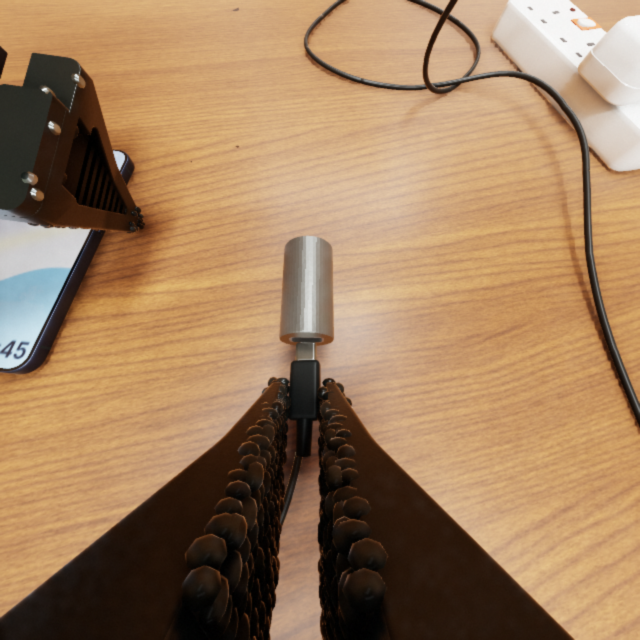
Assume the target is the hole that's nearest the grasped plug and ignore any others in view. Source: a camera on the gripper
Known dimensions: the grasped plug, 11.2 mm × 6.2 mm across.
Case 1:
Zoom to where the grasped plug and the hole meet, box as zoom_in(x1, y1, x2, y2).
zoom_in(240, 310, 380, 450)
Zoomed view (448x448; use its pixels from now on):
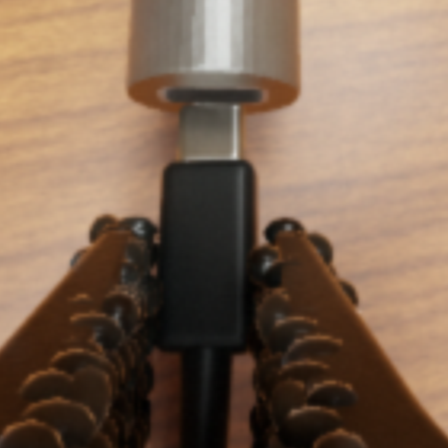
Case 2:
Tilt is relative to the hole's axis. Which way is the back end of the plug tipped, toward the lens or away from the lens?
Toward the lens
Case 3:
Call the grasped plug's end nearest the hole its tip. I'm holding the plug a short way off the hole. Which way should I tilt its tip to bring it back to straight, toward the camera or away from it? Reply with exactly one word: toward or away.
toward
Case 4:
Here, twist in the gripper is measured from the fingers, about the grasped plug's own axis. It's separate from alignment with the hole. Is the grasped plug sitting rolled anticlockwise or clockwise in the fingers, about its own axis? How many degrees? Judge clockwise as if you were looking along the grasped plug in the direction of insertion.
10 degrees anticlockwise
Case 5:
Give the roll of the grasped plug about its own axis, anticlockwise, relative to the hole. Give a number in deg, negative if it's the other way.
9
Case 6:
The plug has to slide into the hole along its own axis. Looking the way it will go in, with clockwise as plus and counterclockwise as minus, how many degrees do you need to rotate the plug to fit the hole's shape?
+9°
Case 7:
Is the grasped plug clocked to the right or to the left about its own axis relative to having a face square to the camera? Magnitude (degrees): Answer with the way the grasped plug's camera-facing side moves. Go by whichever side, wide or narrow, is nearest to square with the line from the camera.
11 degrees left
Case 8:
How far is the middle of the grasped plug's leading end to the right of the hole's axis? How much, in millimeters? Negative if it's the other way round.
0
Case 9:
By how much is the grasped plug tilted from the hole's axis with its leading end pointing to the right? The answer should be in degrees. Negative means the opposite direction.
0
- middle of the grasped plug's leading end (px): (212, 104)
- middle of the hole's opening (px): (213, 95)
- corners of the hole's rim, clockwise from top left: (161, 87), (263, 88), (261, 103), (166, 102)
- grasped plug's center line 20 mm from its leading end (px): (208, 270)
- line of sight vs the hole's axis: 75 degrees
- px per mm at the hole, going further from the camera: 2.1
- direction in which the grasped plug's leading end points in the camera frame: [0.00, -0.91, 0.41]
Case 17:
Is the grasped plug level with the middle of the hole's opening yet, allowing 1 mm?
yes
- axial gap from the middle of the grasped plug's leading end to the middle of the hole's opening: 1 mm
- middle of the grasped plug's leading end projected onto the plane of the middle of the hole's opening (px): (212, 99)
